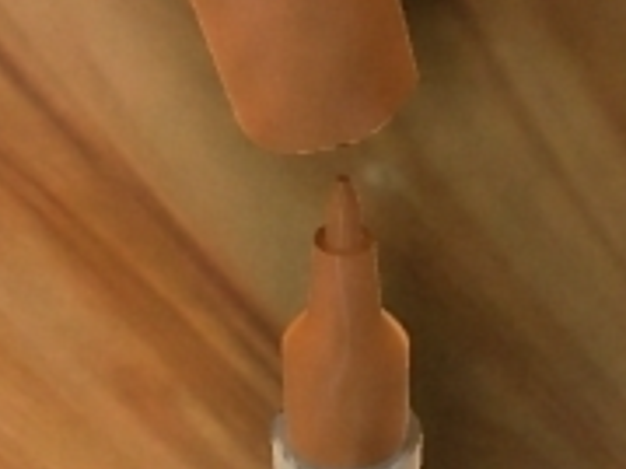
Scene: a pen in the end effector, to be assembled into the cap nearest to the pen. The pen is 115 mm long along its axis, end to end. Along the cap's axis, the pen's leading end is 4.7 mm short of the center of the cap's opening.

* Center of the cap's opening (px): [328, 100]
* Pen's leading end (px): [343, 178]
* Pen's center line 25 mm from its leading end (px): [346, 435]
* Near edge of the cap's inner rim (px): [342, 143]
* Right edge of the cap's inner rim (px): [404, 75]
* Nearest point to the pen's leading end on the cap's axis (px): [346, 159]
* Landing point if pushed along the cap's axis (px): [324, 119]
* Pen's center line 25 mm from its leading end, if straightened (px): [422, 425]
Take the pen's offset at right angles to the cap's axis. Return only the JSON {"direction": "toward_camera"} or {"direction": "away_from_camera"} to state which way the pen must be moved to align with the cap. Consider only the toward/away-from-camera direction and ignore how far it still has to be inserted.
{"direction": "away_from_camera"}
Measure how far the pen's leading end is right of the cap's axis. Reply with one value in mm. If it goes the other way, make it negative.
-1
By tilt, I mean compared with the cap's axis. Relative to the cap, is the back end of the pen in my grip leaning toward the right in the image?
No
